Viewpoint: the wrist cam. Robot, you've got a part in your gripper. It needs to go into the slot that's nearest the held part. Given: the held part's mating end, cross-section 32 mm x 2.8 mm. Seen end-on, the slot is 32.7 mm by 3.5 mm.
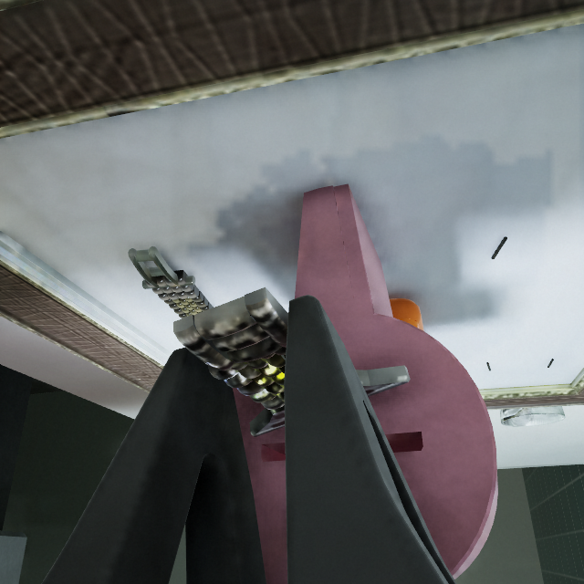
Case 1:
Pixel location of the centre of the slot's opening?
(338, 447)
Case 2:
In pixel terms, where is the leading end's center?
(327, 404)
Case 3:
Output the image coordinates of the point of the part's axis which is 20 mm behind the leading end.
(271, 368)
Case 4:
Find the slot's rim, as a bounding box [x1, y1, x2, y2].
[261, 431, 422, 461]
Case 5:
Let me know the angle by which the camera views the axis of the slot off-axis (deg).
17
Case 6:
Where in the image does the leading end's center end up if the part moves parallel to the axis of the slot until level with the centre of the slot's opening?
(343, 418)
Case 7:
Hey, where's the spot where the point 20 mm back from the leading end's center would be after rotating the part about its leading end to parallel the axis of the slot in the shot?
(291, 373)
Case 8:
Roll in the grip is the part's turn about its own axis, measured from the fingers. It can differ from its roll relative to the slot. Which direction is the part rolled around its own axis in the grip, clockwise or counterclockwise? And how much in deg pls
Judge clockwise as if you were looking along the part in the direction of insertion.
1 deg counterclockwise
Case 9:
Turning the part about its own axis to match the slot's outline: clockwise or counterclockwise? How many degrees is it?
11 deg clockwise
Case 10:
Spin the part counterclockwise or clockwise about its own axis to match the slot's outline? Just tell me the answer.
clockwise
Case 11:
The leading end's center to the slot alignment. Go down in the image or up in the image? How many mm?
5.6 mm down
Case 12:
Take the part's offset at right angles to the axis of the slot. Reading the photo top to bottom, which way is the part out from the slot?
Toward the top
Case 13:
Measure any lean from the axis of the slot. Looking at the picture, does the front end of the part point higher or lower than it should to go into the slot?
lower
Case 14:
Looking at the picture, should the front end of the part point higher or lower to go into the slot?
higher
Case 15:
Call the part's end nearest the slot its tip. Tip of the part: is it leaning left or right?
Right.
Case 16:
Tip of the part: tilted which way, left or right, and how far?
10° to the right
